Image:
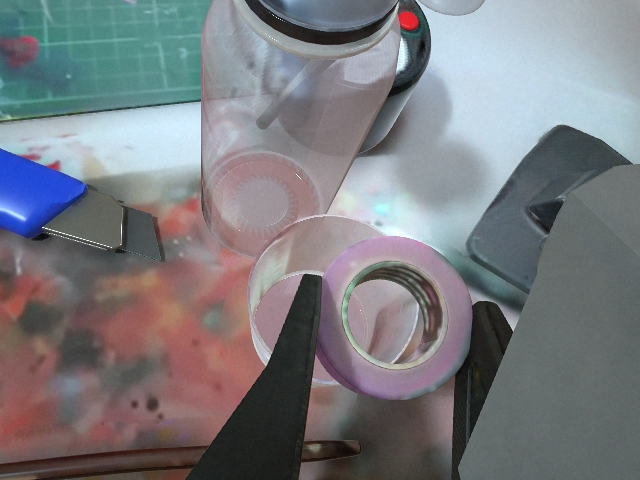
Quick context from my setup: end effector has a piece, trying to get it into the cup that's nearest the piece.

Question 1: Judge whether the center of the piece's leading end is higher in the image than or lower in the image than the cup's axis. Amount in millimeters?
10.4 mm lower
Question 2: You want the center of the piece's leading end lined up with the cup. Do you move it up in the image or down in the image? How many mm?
10.4 mm up
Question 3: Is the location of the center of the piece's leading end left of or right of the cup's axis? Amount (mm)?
11.4 mm right
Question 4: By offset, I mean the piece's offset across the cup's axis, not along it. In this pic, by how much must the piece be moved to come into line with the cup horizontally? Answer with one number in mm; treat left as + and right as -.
+11.4 mm
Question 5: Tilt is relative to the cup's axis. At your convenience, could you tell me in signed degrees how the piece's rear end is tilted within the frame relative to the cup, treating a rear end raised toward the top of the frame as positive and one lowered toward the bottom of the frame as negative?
-5°
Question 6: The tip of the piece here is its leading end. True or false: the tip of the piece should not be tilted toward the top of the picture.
True
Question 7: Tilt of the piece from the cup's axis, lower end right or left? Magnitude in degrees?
4 degrees right
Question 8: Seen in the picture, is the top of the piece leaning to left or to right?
left
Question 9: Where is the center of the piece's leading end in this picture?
[381, 322]
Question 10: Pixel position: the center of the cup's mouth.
[335, 294]
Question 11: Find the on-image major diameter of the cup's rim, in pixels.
171
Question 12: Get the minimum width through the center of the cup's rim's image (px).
160
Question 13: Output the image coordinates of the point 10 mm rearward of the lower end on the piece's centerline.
[389, 317]
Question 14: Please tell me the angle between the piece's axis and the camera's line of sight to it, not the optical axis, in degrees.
14
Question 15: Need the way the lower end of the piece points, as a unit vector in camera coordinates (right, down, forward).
[-0.10, 0.27, 0.96]
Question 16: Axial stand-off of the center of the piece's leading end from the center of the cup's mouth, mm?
10.4 mm
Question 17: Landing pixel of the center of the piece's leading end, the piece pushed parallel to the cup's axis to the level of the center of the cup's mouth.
[372, 328]
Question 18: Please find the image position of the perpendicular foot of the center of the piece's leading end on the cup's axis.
[342, 285]
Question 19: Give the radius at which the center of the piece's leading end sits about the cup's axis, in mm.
15.5
